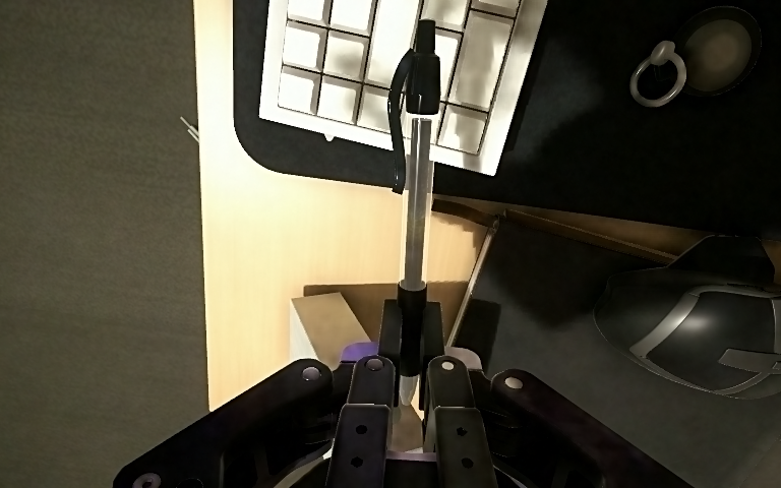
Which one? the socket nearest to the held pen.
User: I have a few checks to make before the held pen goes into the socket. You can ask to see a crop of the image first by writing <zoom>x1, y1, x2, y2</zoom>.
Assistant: <zoom>330, 320, 480, 470</zoom>
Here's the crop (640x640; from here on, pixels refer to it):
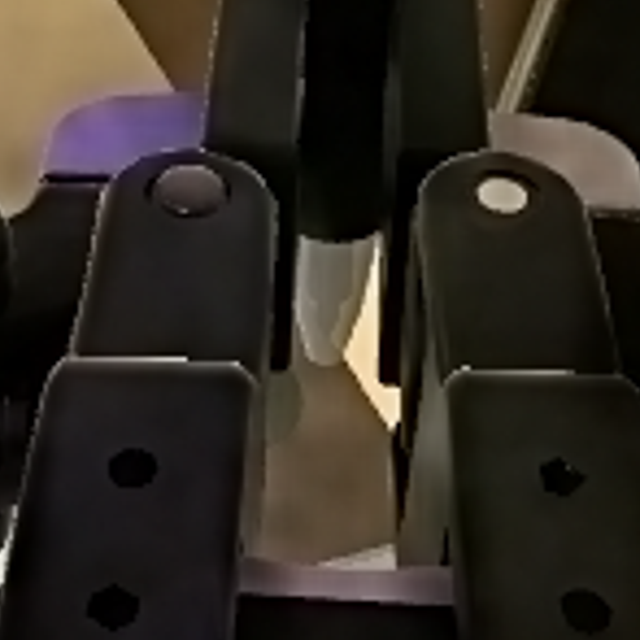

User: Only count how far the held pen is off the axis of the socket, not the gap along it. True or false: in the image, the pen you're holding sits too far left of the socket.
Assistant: False

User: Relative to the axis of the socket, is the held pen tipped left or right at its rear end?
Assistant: left

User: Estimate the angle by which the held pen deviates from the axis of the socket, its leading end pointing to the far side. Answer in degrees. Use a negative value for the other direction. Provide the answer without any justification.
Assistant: 0

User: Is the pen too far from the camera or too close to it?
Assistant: Too close to the camera, by 2 mm.

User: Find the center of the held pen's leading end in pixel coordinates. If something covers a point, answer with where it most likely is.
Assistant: (325, 352)

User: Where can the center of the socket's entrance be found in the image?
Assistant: (221, 395)

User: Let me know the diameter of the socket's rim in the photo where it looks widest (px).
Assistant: 164 px

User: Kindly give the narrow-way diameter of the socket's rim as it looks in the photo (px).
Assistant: 119 px

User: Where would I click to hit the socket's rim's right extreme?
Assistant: (303, 406)

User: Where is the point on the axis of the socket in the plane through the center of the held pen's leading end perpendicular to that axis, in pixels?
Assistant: (229, 326)

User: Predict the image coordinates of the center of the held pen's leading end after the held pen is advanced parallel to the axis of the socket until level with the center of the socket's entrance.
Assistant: (316, 421)

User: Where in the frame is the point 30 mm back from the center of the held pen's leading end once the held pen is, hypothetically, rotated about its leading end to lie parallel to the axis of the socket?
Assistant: (360, 94)
